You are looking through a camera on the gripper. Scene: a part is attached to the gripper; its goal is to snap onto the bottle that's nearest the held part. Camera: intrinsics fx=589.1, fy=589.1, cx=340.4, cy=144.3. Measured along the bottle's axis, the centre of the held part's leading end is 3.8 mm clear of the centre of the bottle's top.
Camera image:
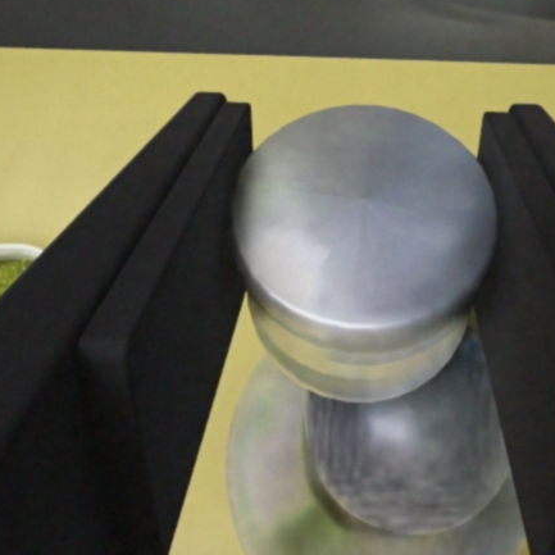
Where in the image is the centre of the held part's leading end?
[358, 291]

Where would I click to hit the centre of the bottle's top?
[410, 407]

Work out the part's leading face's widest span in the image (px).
217 px

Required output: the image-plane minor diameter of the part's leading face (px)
202 px

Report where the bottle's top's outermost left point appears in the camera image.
[303, 407]

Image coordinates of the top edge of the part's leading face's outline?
[356, 201]

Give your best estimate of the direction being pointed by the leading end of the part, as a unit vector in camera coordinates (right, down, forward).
[0.00, 0.63, 0.78]

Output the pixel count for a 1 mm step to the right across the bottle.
7.8

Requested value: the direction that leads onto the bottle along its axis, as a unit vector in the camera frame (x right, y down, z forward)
[-0.01, 0.53, 0.85]

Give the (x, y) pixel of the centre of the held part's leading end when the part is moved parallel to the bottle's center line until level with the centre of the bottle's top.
[357, 300]

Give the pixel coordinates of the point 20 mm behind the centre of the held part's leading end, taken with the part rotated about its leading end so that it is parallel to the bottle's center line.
[366, 230]

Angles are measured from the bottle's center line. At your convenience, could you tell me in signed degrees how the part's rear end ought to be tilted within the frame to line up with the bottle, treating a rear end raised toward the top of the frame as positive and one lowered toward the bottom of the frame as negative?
-7°

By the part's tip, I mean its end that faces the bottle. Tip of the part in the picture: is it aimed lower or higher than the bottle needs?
lower

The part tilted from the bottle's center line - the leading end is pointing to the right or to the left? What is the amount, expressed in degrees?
Right, 1°

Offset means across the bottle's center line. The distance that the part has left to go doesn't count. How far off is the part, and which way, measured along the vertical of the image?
13.8 mm toward the top
